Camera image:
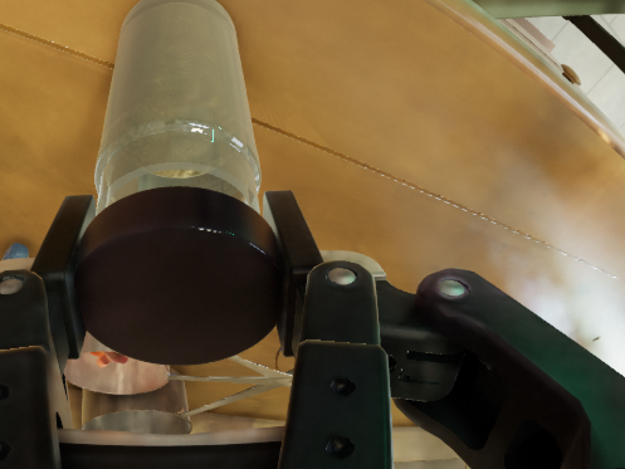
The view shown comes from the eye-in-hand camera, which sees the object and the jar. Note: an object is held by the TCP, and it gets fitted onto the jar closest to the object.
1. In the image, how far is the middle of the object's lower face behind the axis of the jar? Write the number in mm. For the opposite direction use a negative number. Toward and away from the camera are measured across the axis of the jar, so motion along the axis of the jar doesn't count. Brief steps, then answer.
Leading end at (179, 265), jar at (178, 222)
Gap along the axis ≈ 12.5 mm
Pushed straight on, it lands at (178, 222)
Its miss has a component of 0.1 px toward the viewer
Scale that way ≈ 2.77 px/mm
Offset = 0.1 / 2.77 = 0.0 mm
Final answer: 0.0
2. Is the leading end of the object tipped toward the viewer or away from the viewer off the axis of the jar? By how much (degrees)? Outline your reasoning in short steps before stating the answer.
Leading end at (179, 265)
10 mm back along its center line: (179, 300)
If it were straight, that would be at (179, 304)
The difference has a component of 3.8 px toward the viewer
At about 2.53 px/mm, that's 3.8 / 2.53 = 1.5 mm
Its tail end leans asin(1.5 / 10) = 9° that way, so its leading end points away from the viewer
Final answer: away, 9°
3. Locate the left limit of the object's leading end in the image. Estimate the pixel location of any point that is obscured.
(79, 264)
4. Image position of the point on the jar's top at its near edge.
(177, 161)
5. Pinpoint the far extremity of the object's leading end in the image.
(179, 327)
